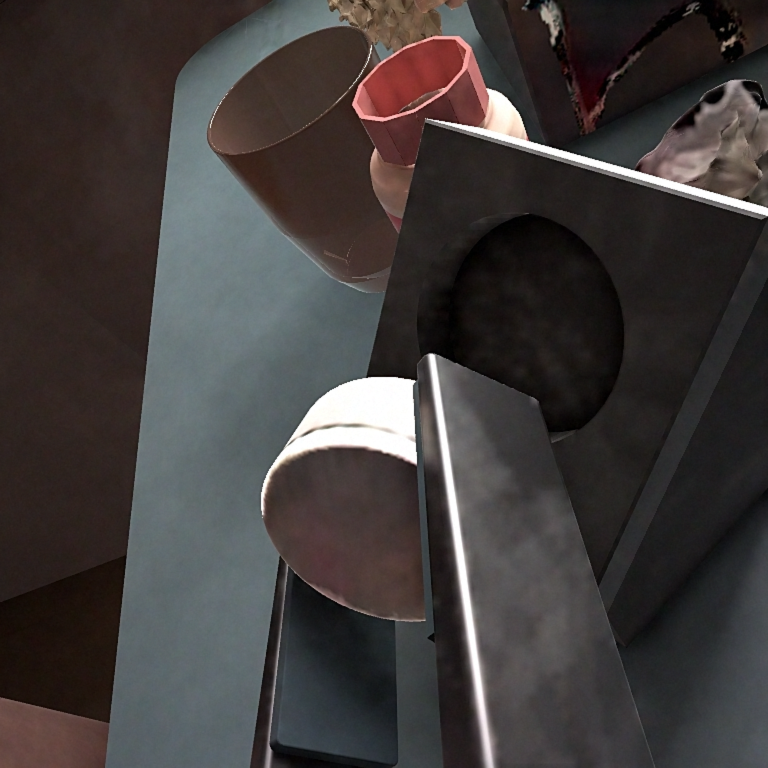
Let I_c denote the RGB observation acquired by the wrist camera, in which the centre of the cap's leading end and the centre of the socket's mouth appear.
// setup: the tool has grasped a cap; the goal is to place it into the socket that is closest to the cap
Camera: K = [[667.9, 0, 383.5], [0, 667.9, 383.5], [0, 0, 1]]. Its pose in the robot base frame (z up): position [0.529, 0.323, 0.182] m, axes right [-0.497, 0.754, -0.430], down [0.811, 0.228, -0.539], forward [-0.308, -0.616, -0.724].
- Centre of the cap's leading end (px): (403, 467)
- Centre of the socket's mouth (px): (508, 333)
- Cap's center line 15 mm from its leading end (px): (379, 523)
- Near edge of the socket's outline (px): (615, 288)
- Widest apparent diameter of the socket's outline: 235 px
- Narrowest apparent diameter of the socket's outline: 205 px
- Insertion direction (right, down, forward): [0.66, -0.19, 0.73]
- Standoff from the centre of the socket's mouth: 0.0185 m
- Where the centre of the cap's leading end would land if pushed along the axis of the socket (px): (459, 442)
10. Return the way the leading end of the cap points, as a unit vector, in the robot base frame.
[-0.82, -0.40, -0.42]
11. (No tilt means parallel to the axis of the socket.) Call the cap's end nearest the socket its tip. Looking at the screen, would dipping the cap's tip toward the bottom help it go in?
Yes
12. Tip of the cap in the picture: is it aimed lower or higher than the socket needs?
higher
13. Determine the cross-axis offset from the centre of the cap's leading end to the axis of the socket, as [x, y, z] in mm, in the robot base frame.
[-17.7, 8.6, 17.4]
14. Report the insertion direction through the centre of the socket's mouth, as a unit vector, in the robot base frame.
[-0.70, 0.00, -0.71]
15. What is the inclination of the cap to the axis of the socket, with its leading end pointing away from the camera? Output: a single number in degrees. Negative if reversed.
+13
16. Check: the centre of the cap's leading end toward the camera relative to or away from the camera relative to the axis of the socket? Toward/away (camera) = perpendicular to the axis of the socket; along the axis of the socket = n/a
Away
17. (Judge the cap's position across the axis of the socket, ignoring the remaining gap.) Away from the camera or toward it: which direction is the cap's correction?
Toward the camera.
